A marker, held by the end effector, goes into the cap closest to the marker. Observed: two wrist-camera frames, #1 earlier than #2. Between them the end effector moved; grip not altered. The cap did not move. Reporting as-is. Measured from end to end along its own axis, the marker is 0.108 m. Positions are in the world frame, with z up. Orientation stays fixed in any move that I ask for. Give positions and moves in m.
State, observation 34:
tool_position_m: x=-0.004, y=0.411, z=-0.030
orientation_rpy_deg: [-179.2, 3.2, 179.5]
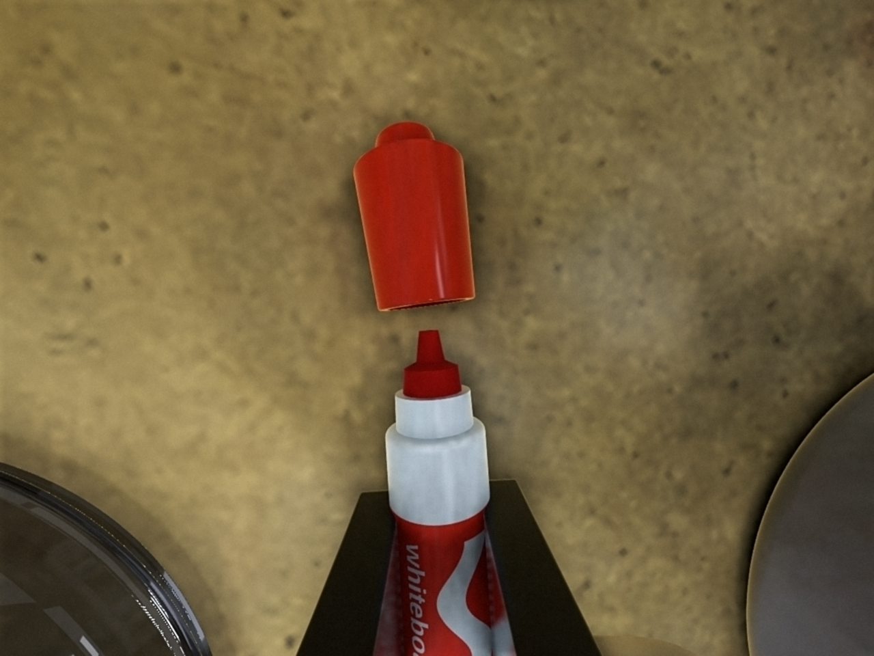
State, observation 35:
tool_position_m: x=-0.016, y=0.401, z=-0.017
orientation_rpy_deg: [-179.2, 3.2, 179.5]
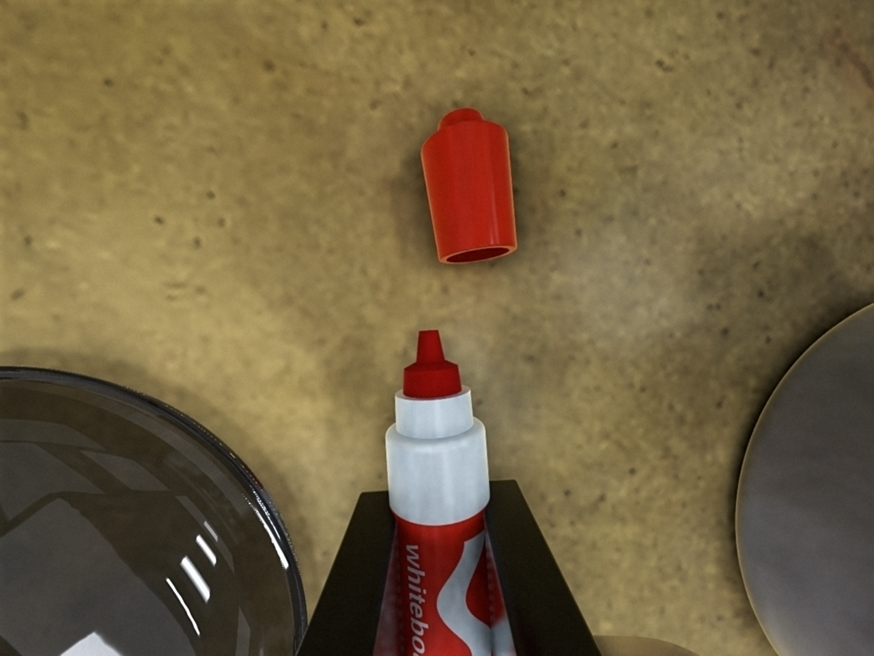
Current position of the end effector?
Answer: x=-0.016, y=0.401, z=-0.017
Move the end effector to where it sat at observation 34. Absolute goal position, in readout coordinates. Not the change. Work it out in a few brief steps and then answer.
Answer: Now at x=-0.016, y=0.401, z=-0.017
Move by x=0.012, y=0.010, z=-0.013
x: -0.016 + 0.012 = -0.004
y: 0.401 + 0.010 = 0.411
z: -0.017 - 0.013 = -0.030
Final answer: x=-0.004, y=0.411, z=-0.030
